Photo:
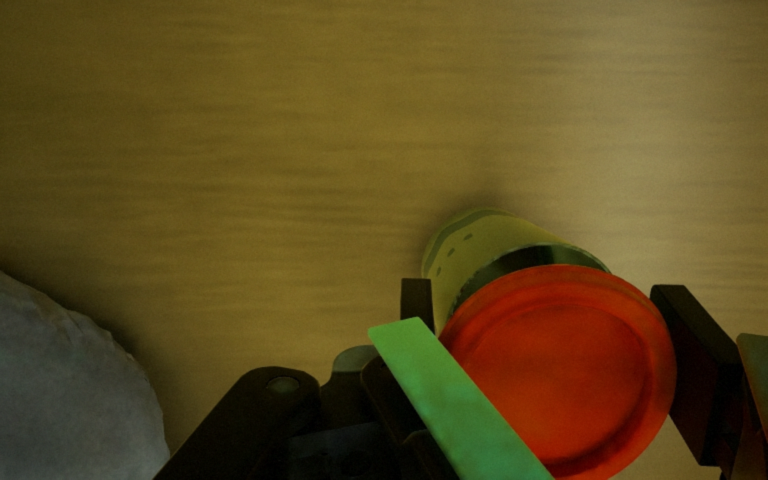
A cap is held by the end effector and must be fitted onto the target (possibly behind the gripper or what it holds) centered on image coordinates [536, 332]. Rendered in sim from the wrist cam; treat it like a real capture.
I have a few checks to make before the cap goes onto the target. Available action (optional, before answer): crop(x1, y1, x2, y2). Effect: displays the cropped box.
crop(250, 10, 720, 480)
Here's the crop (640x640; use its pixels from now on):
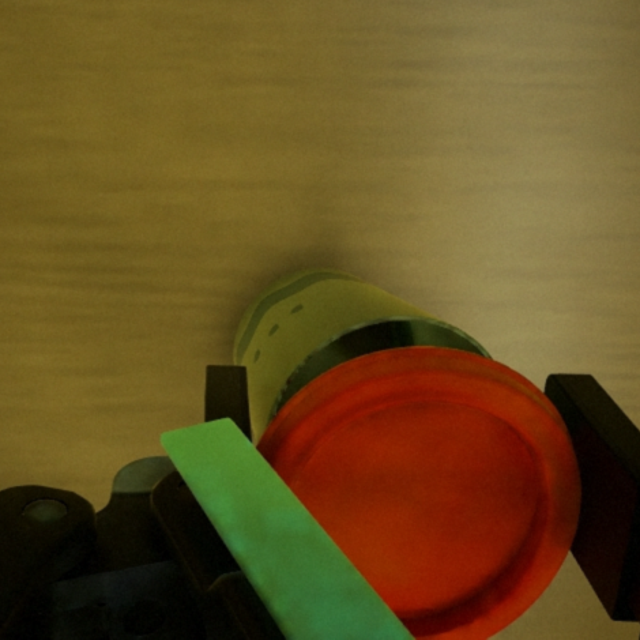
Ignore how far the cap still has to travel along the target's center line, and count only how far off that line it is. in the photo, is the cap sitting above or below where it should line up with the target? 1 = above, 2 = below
2
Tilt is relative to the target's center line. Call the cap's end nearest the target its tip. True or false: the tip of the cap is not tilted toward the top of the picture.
False
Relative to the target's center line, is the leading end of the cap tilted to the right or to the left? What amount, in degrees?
Right, 4.4 degrees
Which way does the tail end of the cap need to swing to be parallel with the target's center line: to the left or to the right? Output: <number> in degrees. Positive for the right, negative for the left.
+4.4
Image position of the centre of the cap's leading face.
(407, 500)
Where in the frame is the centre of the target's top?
(389, 439)
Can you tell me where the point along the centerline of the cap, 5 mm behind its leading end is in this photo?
(414, 516)
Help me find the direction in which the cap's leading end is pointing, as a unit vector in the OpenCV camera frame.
[0.00, -0.32, 0.95]
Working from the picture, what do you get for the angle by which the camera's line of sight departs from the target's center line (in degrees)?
27.5 degrees
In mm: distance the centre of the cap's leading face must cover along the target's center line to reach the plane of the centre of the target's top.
21.5 mm
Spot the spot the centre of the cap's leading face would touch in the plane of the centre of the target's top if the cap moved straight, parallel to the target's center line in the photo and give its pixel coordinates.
(372, 446)
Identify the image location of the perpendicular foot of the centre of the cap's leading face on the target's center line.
(427, 491)
